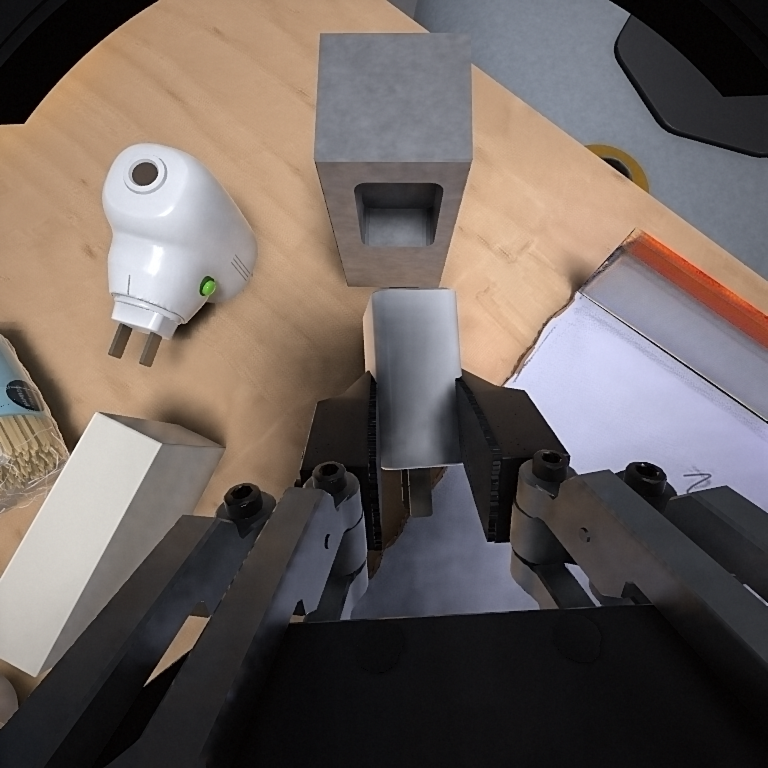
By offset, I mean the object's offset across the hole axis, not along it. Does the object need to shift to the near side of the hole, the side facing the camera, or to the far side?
far
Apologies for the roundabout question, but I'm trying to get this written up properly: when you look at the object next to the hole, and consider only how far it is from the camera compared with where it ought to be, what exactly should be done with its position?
Move it farther from the camera
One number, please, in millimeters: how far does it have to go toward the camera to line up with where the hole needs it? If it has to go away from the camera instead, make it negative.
-2.3 mm
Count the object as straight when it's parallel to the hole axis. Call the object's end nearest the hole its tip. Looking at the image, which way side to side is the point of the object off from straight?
Left
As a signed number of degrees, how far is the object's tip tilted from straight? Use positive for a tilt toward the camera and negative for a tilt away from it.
+5°
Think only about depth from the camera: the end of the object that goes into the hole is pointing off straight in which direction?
Toward the camera
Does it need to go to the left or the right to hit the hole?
left
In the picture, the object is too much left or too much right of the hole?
Too much right
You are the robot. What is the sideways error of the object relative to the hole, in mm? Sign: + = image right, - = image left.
+2.4 mm
